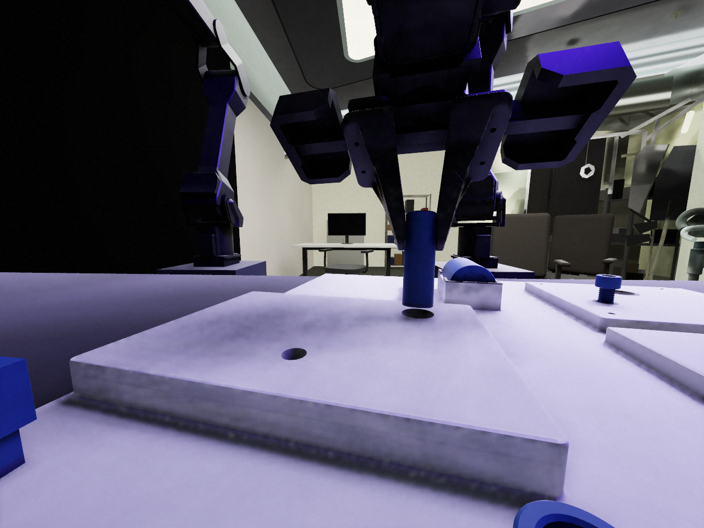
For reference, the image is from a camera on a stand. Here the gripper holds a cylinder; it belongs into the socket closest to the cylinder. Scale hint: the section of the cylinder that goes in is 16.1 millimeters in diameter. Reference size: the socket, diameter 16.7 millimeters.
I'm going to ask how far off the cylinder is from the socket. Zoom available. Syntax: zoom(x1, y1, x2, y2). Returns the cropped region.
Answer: zoom(370, 190, 520, 340)
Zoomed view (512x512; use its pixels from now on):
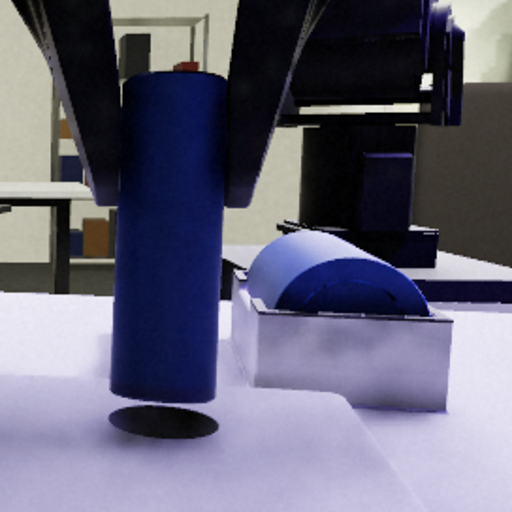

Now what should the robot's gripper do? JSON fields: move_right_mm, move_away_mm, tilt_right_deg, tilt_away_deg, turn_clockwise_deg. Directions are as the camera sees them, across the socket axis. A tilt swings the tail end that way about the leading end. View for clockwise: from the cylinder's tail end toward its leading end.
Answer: {"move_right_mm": 0.3, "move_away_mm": 1.5, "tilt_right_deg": 0, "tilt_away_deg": -8, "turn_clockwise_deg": 0}
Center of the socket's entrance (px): (162, 420)
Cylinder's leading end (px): (161, 396)
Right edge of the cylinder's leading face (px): (215, 400)
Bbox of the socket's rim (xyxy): [108, 405, 218, 438]
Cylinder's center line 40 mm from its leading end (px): (171, 141)
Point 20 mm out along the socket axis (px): (167, 296)
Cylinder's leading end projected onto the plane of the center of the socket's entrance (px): (160, 423)
